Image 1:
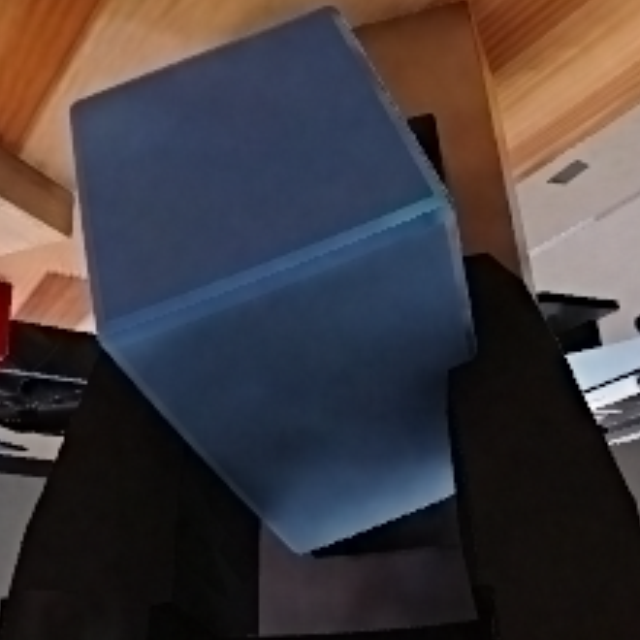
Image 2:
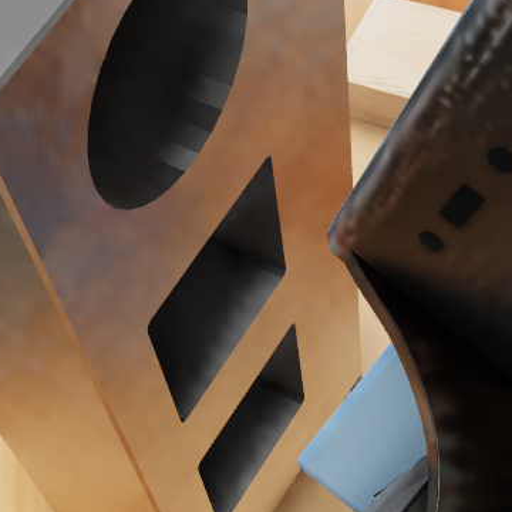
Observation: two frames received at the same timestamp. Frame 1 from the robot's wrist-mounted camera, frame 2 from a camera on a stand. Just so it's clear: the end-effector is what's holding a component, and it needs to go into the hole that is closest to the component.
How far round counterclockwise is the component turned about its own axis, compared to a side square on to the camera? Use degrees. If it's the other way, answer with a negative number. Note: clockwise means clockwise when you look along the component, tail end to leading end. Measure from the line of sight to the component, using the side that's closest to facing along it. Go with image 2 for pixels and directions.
-3
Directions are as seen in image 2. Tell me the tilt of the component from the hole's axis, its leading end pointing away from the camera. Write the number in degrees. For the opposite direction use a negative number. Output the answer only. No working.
-9
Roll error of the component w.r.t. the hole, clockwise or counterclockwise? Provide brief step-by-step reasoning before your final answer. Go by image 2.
Across its leading end, its midline runs from (300, 464) to (434, 298)
Matched to the hole, that would run from (301, 459) to (429, 307)
So it's rolled about 18° counterclockwise
Final answer: counterclockwise
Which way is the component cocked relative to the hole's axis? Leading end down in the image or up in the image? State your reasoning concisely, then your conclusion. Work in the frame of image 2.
Leading end at (367, 381)
10 mm back along its center line: (428, 428)
If it were straight, that would be at (435, 415)
The difference has a component of 15.0 px down in the image
At about 7.49 px/mm, that's 15.0 / 7.49 = 2.0 mm
Its tail end leans asin(2.0 / 10) = 12° that way, so its leading end points up in the image
Final answer: up
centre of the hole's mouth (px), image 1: (392, 457)
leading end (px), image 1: (360, 430)
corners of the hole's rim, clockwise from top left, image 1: (298, 381), (471, 352), (497, 537), (311, 558)
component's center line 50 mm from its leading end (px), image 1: (263, 228)
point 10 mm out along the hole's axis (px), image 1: (376, 451)
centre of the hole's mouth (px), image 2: (223, 296)
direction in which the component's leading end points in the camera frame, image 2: [-0.74, -0.60, 0.31]
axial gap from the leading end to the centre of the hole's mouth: 24.1 mm
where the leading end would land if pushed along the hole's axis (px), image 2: (218, 309)
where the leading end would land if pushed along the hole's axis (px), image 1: (402, 450)
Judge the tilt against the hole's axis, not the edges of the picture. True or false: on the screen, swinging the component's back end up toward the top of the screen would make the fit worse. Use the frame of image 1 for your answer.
True
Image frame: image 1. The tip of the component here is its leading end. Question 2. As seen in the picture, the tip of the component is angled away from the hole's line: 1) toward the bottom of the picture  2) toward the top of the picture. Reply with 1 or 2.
1
